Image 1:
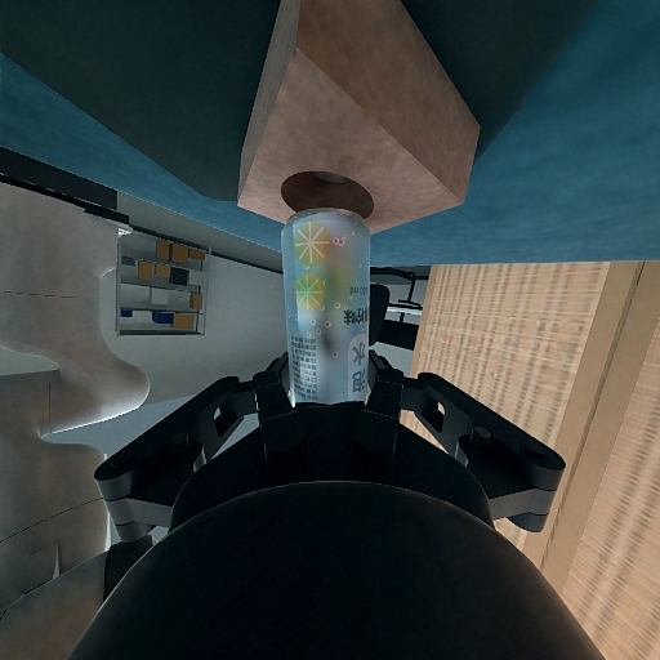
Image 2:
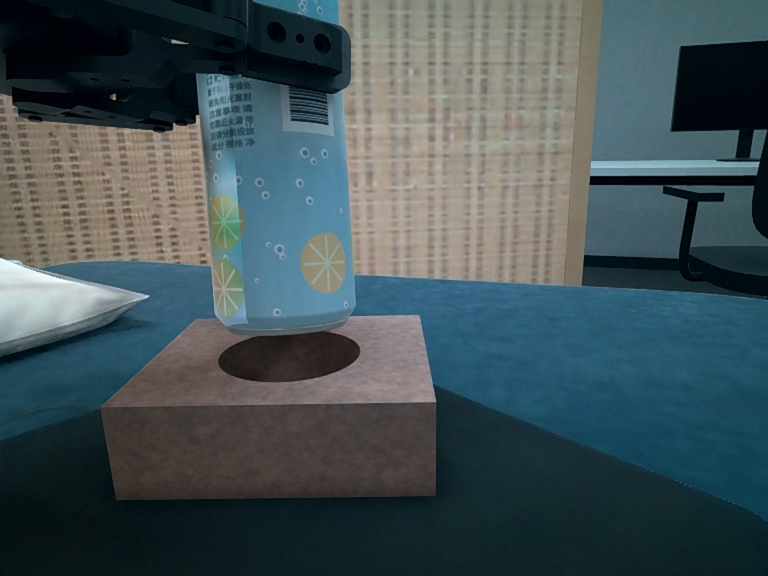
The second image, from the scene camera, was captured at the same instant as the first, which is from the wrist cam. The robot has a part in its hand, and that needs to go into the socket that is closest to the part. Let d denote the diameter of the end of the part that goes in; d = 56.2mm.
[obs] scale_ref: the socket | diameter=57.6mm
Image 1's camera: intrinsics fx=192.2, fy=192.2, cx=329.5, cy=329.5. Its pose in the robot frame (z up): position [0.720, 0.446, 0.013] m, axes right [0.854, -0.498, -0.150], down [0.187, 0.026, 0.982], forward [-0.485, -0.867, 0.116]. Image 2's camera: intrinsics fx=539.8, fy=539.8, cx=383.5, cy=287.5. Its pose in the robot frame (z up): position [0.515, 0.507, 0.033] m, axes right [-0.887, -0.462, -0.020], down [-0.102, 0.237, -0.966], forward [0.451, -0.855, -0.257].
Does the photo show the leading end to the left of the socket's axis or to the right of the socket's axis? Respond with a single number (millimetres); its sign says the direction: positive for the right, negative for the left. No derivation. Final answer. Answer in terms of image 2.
0
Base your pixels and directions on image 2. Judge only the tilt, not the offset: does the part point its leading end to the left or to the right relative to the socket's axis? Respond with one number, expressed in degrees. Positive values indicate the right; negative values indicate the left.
-1
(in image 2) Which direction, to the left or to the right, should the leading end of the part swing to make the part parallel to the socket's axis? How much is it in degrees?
Right, 1°
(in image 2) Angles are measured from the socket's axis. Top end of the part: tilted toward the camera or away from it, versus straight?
Away
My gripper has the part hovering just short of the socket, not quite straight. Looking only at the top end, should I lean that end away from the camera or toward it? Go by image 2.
Toward the camera.
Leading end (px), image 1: (325, 223)
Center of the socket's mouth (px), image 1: (327, 204)
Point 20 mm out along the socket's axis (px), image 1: (322, 237)
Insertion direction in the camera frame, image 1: [0.15, -0.98, -0.12]
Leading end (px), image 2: (288, 326)
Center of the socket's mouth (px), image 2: (290, 353)
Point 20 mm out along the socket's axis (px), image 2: (287, 306)
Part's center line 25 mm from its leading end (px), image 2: (284, 264)
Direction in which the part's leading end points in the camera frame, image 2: [0.04, 1.00, 0.08]
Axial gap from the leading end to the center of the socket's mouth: 12 mm
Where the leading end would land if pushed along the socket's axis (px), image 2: (289, 352)
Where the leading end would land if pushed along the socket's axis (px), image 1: (328, 204)
